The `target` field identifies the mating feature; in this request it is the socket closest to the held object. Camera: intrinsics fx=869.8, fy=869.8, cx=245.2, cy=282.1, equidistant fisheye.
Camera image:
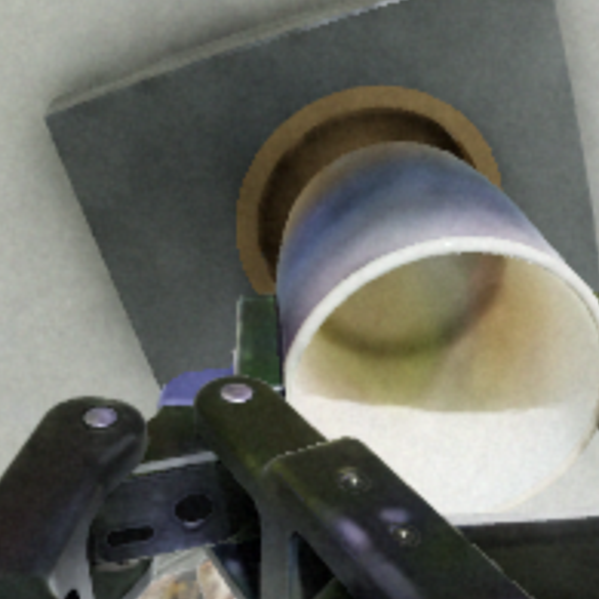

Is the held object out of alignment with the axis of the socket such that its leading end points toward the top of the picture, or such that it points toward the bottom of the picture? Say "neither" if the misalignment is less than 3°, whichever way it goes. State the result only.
neither
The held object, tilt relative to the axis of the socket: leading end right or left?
right
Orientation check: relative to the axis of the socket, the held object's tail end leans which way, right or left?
left
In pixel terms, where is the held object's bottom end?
[393, 246]
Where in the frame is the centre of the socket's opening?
[373, 221]
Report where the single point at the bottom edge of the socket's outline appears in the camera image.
[367, 325]
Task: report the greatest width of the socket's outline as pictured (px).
233 px
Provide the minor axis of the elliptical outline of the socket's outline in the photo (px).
212 px
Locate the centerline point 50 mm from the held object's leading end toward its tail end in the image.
[434, 353]
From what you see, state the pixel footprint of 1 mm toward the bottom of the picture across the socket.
3.6
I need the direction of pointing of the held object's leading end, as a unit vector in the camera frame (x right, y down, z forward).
[-0.01, -0.44, 0.90]
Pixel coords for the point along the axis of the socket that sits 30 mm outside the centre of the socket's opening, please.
[403, 268]
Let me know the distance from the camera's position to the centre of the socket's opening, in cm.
22.8 cm
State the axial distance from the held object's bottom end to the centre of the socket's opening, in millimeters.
19.2 mm
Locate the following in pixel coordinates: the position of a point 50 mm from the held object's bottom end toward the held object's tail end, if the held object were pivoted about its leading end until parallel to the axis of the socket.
[456, 347]
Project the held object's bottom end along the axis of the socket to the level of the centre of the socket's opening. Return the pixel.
[375, 218]
